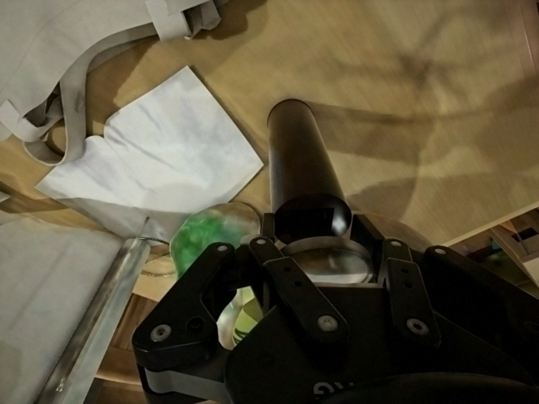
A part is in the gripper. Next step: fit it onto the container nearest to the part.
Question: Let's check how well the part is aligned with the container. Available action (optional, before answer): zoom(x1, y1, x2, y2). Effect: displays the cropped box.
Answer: zoom(220, 140, 410, 330)
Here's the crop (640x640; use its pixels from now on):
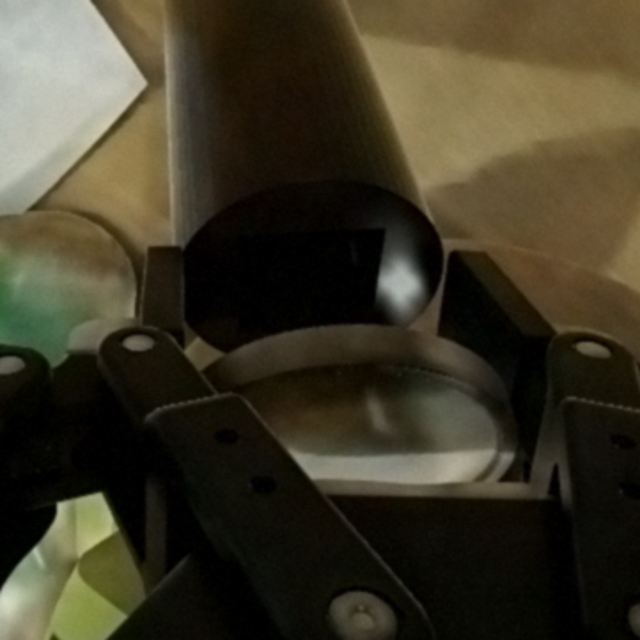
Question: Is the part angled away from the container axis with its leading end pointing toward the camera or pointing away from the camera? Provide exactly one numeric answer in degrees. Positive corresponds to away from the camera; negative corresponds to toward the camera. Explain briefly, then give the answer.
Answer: Leading end at (335, 423)
10 mm back along its center line: (342, 478)
If it were straight, that would be at (346, 476)
The difference has a component of 1.7 px away from the camera
At about 3.26 px/mm, that's 1.7 / 3.26 = 0.5 mm
Its back end leans asin(0.5 / 10) = 3° that way, so its leading end points toward the camera
Answer: -3
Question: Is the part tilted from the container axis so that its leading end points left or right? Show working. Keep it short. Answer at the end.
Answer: Leading end at (335, 423)
10 mm back along its center line: (342, 478)
If it were straight, that would be at (346, 476)
The difference has a component of 3.8 px left
At about 6.24 px/mm, that's 3.8 / 6.24 = 0.6 mm
Its back end leans asin(0.6 / 10) = 3° that way, so its leading end points right
Answer: Right
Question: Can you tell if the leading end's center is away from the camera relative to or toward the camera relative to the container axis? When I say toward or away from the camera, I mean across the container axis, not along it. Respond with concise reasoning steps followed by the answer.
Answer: Leading end at (335, 423), container at (307, 283)
Gap along the axis ≈ 33.7 mm
Pushed straight on, it lands at (306, 281)
Its miss has a component of 2.8 px toward the camera
Scale that way ≈ 3.38 px/mm
Offset = 2.8 / 3.38 = 0.8 mm
Answer: Toward
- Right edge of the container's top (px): (445, 257)
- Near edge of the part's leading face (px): (314, 325)
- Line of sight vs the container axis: 47°
